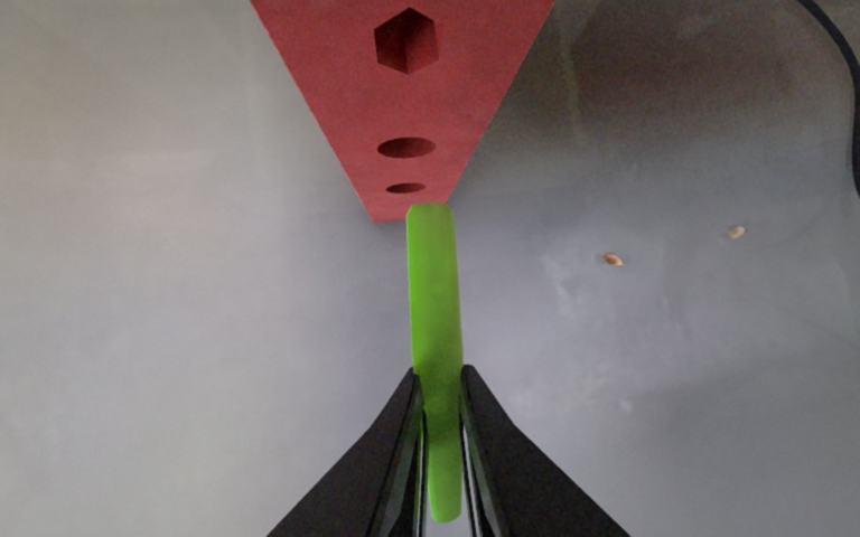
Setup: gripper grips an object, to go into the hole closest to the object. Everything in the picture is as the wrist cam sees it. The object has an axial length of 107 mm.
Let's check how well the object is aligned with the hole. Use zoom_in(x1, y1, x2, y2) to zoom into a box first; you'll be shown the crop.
zoom_in(240, 40, 600, 400)
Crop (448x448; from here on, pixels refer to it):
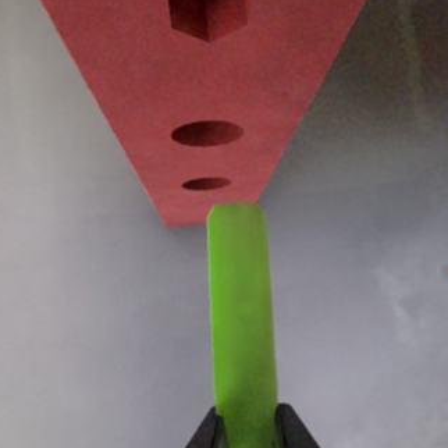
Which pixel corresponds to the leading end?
[236, 205]
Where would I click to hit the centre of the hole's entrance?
[208, 134]
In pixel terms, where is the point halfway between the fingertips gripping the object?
[248, 424]
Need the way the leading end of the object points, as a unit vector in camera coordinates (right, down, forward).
[-0.06, -1.00, -0.06]
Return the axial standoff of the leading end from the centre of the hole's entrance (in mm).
22
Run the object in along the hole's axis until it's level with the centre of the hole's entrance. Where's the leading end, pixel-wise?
[224, 122]
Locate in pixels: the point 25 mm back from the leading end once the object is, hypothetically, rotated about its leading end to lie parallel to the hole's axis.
[249, 299]
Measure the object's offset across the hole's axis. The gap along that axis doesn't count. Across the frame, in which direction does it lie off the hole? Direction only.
right
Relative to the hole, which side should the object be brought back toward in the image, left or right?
Left
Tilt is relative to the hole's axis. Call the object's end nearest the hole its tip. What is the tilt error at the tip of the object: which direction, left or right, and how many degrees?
Right, 5°
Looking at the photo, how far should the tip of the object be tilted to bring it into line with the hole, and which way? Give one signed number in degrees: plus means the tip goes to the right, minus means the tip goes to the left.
-5°
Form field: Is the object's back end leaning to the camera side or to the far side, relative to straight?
The back end leans 5° to the far side.
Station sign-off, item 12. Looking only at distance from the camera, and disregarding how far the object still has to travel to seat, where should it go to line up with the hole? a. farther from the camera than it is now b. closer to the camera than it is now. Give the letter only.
a
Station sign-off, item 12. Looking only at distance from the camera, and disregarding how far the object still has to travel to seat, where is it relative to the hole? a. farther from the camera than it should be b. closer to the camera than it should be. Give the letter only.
b
